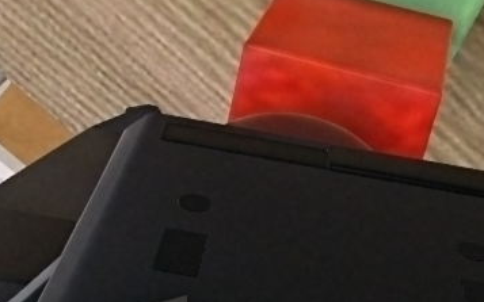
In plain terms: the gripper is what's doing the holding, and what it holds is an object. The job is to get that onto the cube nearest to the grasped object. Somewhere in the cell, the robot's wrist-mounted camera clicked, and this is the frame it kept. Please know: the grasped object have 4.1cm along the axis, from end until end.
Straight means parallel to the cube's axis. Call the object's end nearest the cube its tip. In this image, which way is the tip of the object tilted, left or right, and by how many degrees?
Left, 9 degrees
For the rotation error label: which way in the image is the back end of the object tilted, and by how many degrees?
Right, 9°
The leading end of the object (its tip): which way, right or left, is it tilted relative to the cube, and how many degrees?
Left, 9°
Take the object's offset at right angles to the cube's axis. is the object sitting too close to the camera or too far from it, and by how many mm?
too far from the camera, 1 mm
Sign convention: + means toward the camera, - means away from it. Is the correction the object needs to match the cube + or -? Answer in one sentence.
The correction is +.
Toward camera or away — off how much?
1 mm away from the camera.
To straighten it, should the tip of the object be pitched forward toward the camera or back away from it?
The tip should be pitched back away from the camera.
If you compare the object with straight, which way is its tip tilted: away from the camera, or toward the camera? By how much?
Toward the camera, 13 degrees
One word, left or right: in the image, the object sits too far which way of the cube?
left
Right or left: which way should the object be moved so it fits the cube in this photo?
right
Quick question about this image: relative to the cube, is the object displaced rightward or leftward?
It's displaced leftward.
